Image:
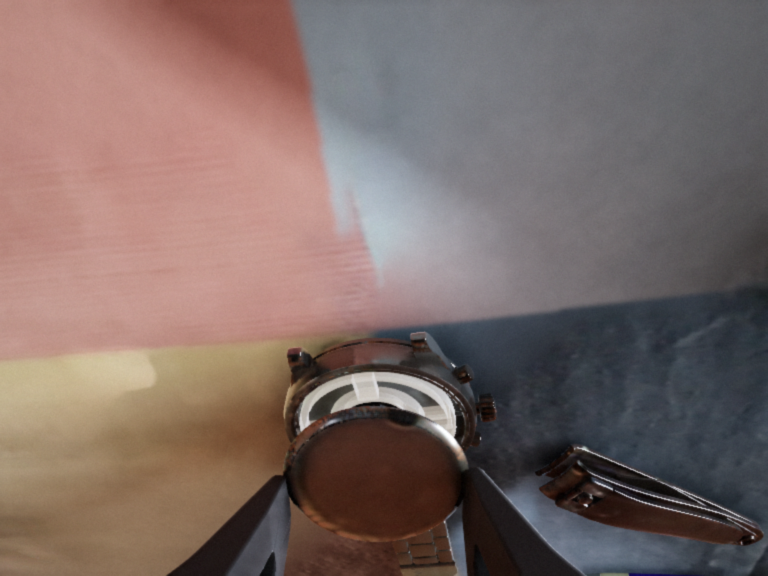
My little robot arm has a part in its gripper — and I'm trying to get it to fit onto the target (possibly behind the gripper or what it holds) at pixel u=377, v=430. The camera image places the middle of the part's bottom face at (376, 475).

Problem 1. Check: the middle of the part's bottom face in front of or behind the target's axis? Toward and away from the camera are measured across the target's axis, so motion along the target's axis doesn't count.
behind
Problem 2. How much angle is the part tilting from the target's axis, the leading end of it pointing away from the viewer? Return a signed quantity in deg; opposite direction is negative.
11
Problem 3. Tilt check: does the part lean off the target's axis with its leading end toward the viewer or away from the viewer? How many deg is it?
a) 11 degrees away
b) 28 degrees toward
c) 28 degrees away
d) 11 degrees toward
a
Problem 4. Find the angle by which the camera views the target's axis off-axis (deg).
54 degrees
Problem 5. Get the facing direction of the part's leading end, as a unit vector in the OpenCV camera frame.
[0.02, -0.46, 0.89]
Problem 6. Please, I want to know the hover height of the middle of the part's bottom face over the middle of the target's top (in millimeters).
11 mm
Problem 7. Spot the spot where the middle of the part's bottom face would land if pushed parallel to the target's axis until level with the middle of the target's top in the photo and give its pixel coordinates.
(377, 433)
